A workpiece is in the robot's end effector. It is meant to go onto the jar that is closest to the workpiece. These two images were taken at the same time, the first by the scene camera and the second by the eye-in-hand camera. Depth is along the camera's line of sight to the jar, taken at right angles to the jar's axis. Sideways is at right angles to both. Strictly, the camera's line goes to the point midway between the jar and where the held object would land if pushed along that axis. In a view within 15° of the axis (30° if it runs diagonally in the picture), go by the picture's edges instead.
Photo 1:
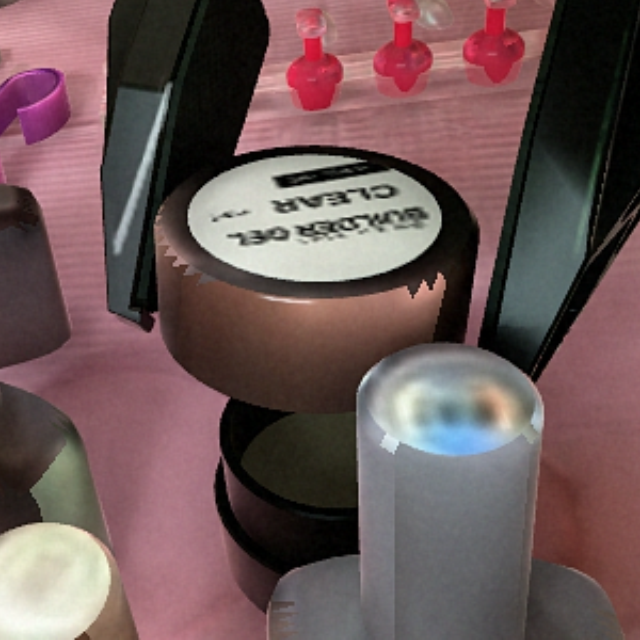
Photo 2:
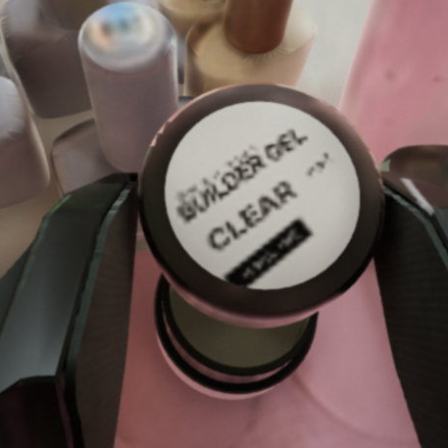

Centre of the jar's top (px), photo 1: [332, 426]
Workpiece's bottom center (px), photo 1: [306, 318]
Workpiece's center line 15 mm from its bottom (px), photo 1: [309, 215]
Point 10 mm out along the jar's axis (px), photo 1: [328, 375]
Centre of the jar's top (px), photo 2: [241, 291]
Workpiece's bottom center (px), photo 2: [255, 216]
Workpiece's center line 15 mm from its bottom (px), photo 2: [263, 191]
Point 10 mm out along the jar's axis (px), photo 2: [247, 278]
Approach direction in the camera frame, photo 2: [-0.08, 0.45, 0.89]
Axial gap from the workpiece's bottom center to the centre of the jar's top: 26 mm
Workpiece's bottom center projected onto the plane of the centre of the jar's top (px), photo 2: [239, 260]
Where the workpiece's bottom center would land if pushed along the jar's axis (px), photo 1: [320, 459]
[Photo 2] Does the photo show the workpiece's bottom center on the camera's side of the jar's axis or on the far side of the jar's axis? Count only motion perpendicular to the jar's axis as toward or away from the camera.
Far side
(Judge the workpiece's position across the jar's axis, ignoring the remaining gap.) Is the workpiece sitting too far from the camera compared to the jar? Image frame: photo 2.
Yes
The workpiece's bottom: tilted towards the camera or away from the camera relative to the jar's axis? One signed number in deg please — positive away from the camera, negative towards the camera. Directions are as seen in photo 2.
+7.3
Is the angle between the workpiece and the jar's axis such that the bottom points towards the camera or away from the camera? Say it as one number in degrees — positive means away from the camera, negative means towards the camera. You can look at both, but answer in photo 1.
-5.0
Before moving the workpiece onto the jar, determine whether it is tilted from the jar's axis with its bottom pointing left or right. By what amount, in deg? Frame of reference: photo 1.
Left, 5.4°
